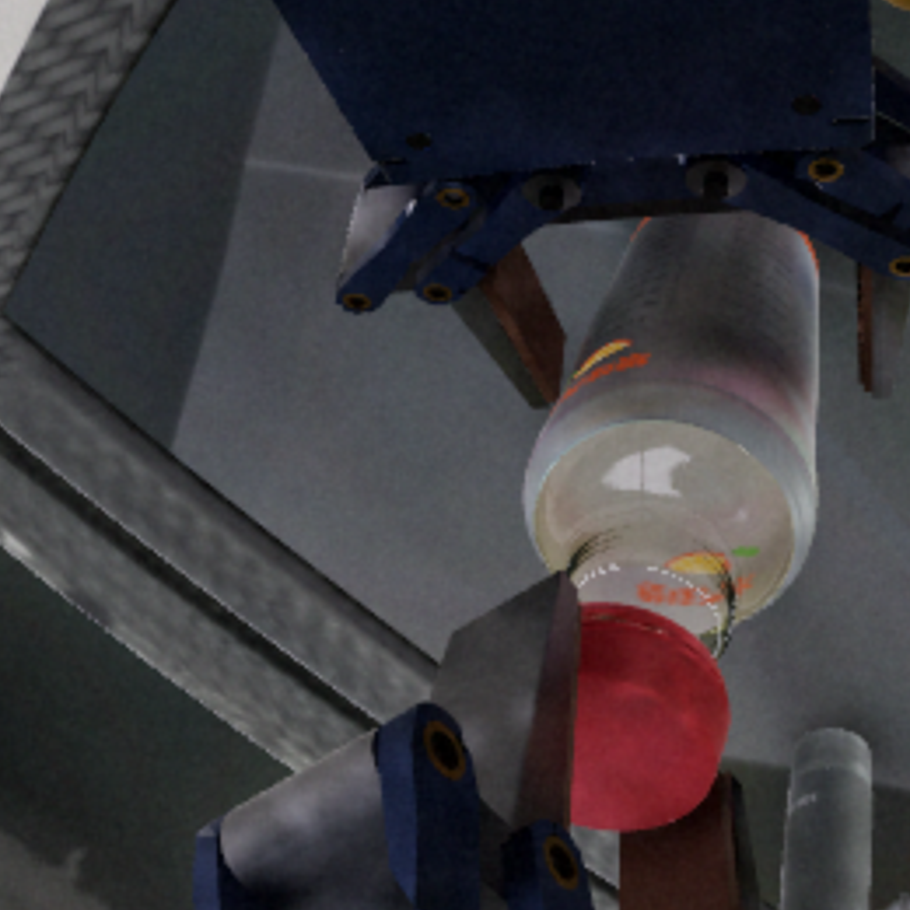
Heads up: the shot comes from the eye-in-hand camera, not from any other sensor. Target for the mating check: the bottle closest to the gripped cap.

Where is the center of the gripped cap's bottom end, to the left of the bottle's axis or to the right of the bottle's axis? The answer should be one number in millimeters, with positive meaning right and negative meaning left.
-2.2
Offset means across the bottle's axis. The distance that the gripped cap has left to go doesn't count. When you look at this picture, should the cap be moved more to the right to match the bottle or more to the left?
right
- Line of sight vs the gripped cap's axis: 45 deg
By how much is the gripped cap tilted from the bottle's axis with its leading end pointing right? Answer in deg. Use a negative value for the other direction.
0
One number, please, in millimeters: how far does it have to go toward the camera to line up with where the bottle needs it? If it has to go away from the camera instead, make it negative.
+2.7 mm
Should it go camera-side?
Yes.
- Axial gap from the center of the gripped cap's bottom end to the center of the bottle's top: 11.5 mm
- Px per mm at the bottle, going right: 5.7
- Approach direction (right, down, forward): [0.12, -0.64, 0.76]
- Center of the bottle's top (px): [641, 630]
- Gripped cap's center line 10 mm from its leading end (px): [606, 725]
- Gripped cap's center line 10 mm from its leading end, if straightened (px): [606, 725]
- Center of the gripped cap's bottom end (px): [616, 683]
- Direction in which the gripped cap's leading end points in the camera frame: [0.12, -0.65, 0.75]
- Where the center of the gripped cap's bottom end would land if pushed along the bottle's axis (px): [626, 638]
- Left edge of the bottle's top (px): [557, 611]
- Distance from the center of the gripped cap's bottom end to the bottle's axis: 3.4 mm
